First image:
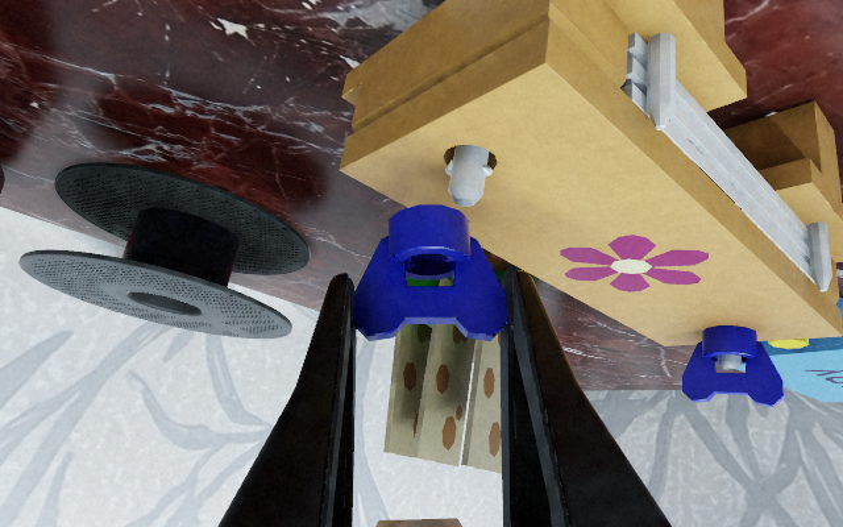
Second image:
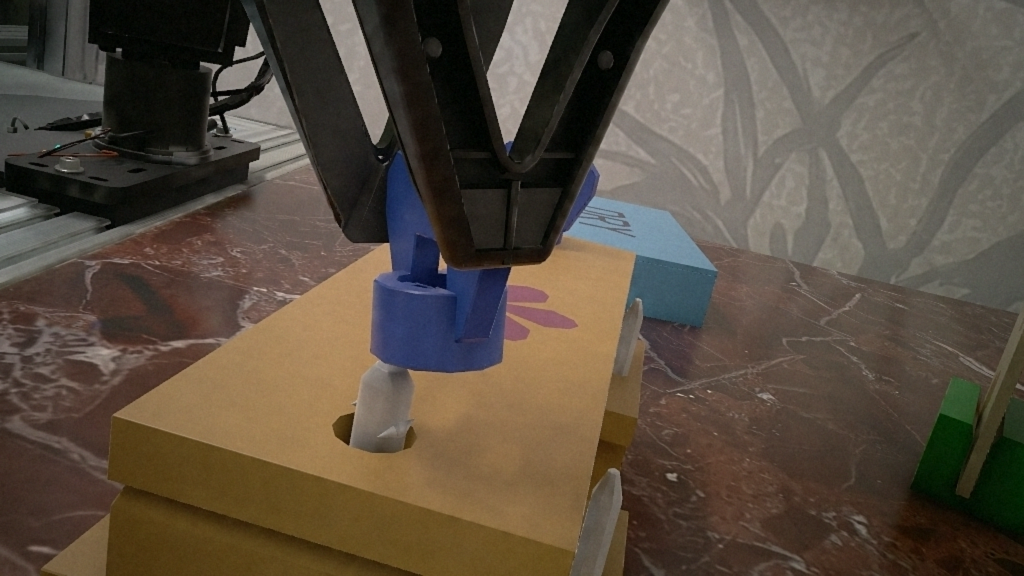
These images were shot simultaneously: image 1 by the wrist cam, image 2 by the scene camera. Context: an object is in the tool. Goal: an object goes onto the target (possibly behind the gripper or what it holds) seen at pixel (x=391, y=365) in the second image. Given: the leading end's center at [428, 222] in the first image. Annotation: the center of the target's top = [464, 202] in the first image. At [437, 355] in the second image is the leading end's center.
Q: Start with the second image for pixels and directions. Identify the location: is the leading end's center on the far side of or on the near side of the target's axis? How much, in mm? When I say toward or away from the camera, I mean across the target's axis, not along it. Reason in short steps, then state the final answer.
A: The second image: leading end at [437, 355], target at [391, 365]
The first image: leading end at [428, 222], target at [464, 202]
Let g be the gap along the axis, d the offset away from the second image's camera, and s the offset to the right in the second image
s ≈ 7.2 mm
In the second image it looks 2.8 mm out along the axis: 0.92 g + 0.4 d - 0.01 s = 2.8
In the first image it looks -8.6 mm across the axis (right is positive): 0.87 d - 0.49 s = -8.6
Solving: g = 5.7 mm, d = -5.8 mm
So: near side, 5.8 mm
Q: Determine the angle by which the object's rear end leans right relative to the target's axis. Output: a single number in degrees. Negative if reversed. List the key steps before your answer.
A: Leading end at [437, 355]
10 mm back along its center line: [441, 295]
If it were straight, that would be at [448, 298]
The difference has a component of 8.0 px left
At about 6.3 px/mm, that's 8.0 / 6.3 = 1.3 mm
Its rear end leans asin(1.3 / 10) = 7° that way, so its leading end points right
So: -7
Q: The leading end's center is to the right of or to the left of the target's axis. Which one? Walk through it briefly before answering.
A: Leading end at [437, 355], target at [391, 365]
Gap along the axis ≈ 5.6 mm
Pushed straight on, it lands at [431, 386]
Its miss has a component of 43.1 px right
Scale that way ≈ 6.02 px/mm
Offset = 43.1 / 6.02 = 7.2 mm
So: right
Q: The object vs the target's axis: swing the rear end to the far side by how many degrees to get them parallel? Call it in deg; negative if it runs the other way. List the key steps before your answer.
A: If it were straight, the object would be seen about 68° from end-on
It's seen about 75° from end-on
Its rear end leans 75 - 68 = 7° to the far side, so its leading end points to the near side
So: -7
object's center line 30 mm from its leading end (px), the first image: [430, 331]
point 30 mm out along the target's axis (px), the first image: [447, 311]
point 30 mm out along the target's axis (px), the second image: [422, 194]
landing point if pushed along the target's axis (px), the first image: [431, 204]
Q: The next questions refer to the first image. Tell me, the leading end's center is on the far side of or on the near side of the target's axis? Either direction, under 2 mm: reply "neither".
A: far side
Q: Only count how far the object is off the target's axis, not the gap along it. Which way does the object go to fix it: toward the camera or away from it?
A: Toward the camera, 3.7 mm.
